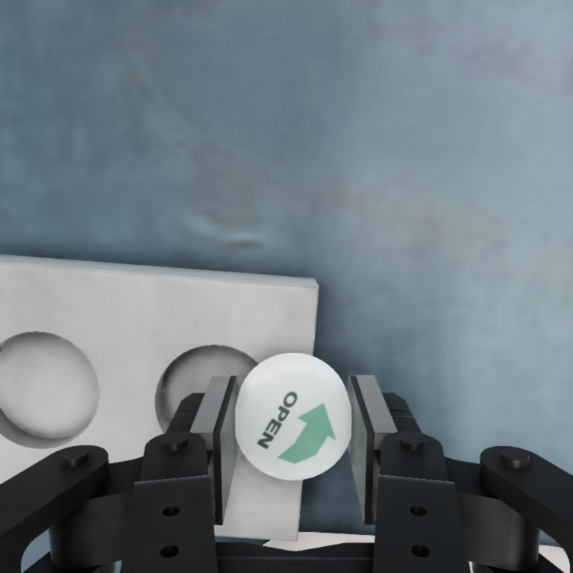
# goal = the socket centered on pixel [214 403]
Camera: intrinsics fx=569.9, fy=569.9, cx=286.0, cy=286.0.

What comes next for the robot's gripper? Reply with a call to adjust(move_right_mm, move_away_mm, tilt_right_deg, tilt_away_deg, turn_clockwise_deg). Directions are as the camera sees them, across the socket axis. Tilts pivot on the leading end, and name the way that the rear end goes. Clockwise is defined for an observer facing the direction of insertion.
adjust(-22.6, 4.2, 1, 1, 0)
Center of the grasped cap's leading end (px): (293, 407)
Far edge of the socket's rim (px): (205, 460)
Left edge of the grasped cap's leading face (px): (237, 398)
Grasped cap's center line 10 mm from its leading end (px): (293, 419)
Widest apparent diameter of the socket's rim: 120 px
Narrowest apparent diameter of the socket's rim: 116 px
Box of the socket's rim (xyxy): [155, 345, 274, 461]
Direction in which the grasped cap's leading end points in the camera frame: [0.01, -0.09, 1.00]
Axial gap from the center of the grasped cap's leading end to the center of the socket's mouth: 4.7 mm
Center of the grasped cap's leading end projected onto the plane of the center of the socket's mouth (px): (292, 402)
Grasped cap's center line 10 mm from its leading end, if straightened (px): (293, 419)
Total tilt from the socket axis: 1.3°
